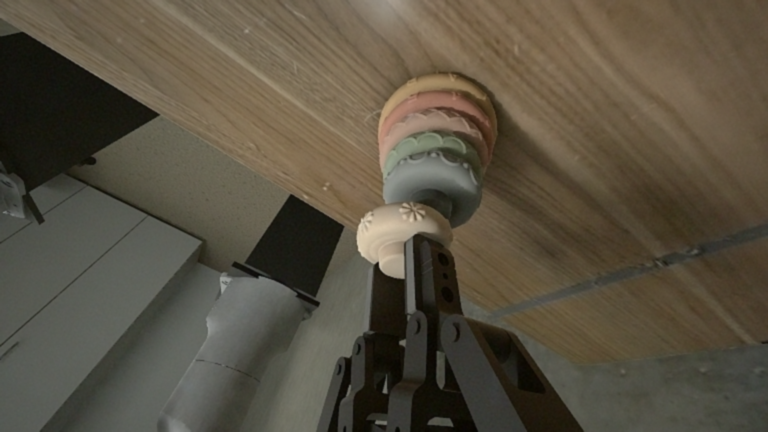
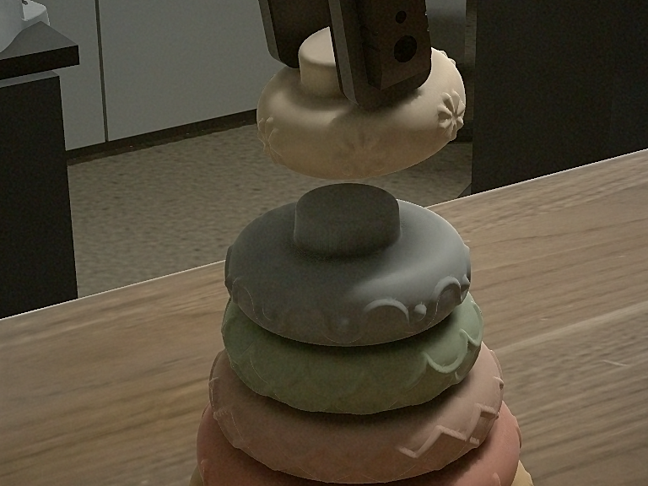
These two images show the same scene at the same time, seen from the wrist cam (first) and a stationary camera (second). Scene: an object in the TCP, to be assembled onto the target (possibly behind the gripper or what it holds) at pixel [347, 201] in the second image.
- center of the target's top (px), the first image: (428, 214)
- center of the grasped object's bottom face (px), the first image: (403, 226)
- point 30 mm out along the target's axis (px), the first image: (423, 254)
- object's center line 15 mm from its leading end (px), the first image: (403, 249)
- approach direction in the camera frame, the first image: [0.20, -0.70, 0.69]
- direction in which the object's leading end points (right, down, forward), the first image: [0.04, -0.78, 0.62]
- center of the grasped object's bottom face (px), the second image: (365, 137)
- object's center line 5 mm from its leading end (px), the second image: (362, 119)
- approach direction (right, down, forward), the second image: [0.01, 0.90, 0.43]
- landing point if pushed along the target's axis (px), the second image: (365, 181)
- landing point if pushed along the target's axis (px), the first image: (406, 212)
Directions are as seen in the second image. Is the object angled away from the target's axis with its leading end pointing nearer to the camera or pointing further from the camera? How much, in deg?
6° further
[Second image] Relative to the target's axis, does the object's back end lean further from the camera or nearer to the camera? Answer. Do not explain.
nearer
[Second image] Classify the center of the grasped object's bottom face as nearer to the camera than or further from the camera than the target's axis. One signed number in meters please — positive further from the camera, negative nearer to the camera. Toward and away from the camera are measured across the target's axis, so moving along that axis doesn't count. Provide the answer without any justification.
0.012
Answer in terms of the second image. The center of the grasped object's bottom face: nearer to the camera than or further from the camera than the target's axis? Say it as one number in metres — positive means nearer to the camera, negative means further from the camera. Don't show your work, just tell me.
-0.012
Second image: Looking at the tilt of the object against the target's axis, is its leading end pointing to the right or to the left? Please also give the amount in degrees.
9° right
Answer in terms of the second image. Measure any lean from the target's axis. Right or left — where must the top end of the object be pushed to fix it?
It must be pushed to the right.
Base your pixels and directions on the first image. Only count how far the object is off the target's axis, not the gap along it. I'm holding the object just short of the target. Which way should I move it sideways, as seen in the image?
Right.
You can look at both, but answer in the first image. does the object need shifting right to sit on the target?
yes
